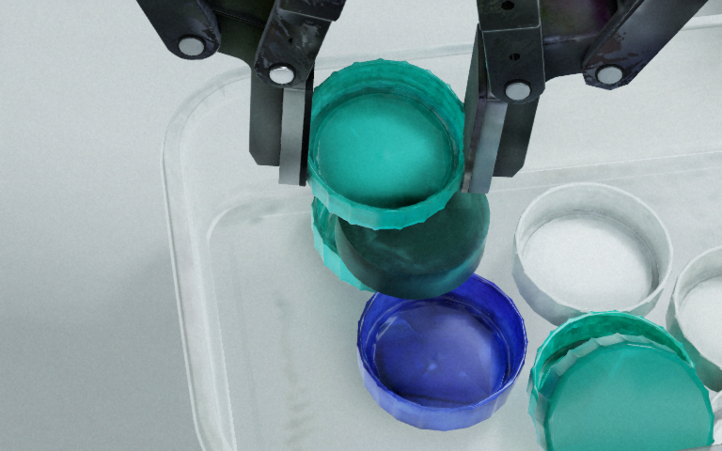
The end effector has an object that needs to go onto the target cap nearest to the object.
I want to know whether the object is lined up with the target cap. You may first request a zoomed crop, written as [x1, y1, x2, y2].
[200, 0, 570, 370]
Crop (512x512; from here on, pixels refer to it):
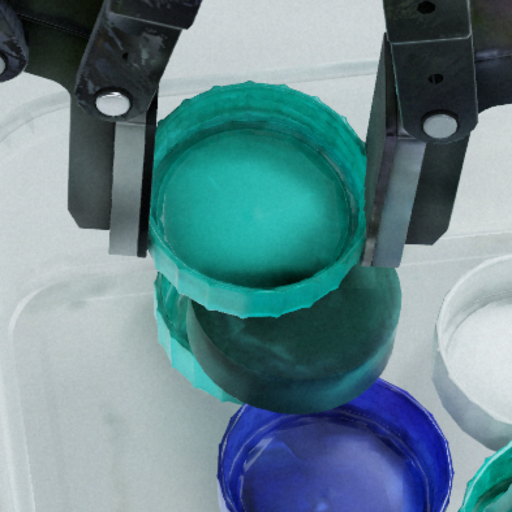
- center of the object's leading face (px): (252, 217)
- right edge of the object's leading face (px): (366, 232)
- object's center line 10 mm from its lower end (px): (256, 190)
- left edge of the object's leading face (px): (137, 201)
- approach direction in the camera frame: [-0.05, 0.56, 0.83]
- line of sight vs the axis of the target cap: 35°
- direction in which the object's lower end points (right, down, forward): [-0.06, 0.41, 0.91]
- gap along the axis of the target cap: 13.3 mm
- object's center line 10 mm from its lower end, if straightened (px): (256, 181)
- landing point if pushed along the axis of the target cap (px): (247, 261)
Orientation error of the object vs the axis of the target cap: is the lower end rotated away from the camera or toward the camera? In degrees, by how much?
away, 10°
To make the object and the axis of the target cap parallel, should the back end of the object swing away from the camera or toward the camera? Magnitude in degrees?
away, 10°
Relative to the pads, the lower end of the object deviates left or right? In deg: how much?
0°
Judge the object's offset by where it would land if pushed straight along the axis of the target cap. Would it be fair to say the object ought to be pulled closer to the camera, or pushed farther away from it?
pulled
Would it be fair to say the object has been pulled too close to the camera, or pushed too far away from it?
pushed
